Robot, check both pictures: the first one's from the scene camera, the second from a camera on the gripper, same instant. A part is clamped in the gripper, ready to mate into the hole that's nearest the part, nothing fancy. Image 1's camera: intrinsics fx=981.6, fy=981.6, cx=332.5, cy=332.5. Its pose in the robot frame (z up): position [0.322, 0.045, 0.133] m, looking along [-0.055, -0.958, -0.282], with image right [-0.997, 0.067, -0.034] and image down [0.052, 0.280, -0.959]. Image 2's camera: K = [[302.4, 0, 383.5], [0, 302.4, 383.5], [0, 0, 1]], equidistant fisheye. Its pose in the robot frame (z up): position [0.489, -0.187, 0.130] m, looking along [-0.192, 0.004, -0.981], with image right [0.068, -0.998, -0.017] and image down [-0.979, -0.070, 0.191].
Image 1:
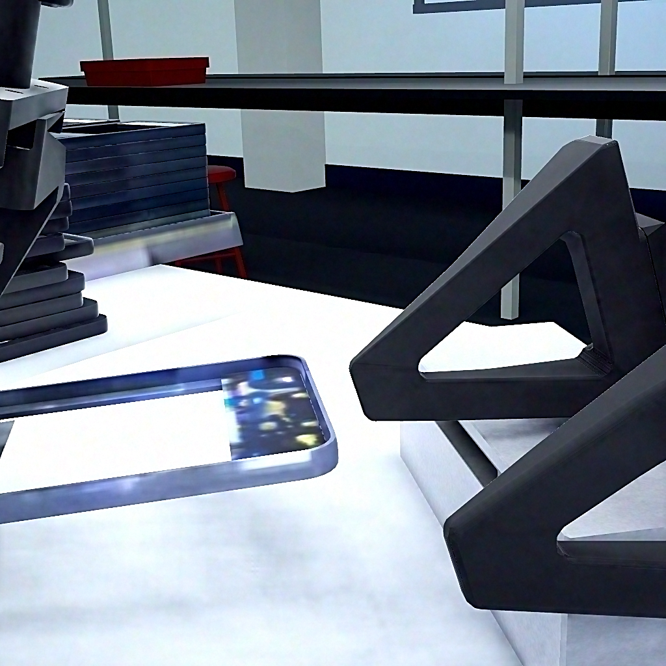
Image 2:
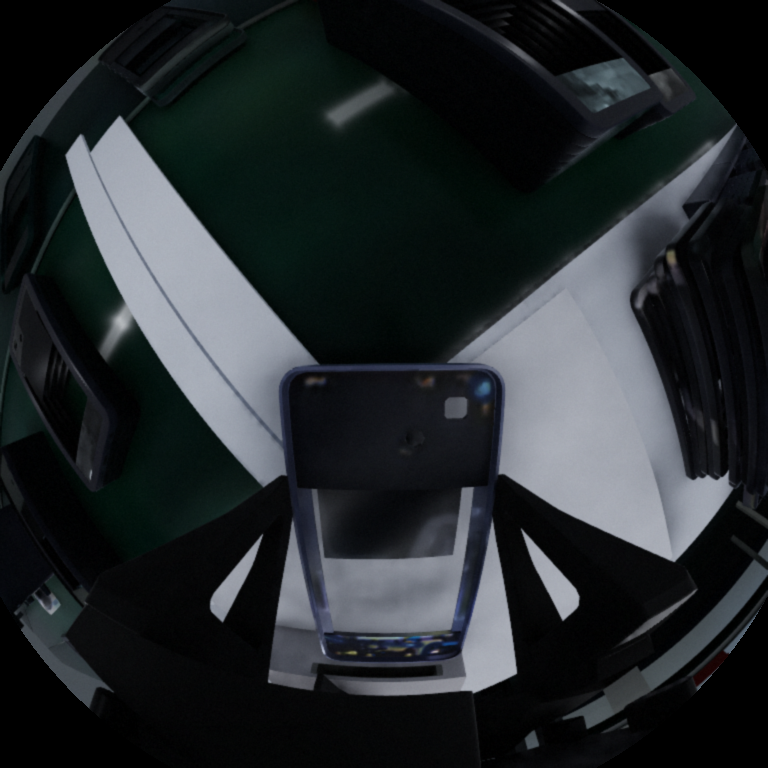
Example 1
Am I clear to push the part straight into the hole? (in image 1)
Not yet. Tilt the part's rear end 3 degrees toward the top of the picture and 2 degrees toward the viewer, pivoting on its leading end. Move the part 0.0087 m toward the bottom of the picture and 0.0085 m toward the viewer. Then guide it straight in.
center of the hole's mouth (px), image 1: (448, 424)
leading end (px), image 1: (321, 404)
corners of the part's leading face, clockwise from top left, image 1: (304, 354), (339, 440), (342, 467), (306, 376)
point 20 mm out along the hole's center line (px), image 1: (374, 432)
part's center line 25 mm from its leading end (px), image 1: (228, 417)
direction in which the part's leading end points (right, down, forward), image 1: [0.98, -0.13, 0.12]
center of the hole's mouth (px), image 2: (376, 672)
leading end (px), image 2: (392, 658)
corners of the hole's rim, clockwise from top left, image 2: (318, 663), (435, 665), (437, 675), (316, 673)
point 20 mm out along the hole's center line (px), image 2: (374, 660)
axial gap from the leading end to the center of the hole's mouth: 0.0323 m
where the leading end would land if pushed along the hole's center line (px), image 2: (393, 678)
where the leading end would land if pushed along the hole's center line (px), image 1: (437, 393)
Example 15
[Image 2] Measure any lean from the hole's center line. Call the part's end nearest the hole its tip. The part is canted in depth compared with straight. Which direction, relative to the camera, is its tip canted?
Toward the camera
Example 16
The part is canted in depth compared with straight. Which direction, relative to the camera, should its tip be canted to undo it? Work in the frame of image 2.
Away from the camera
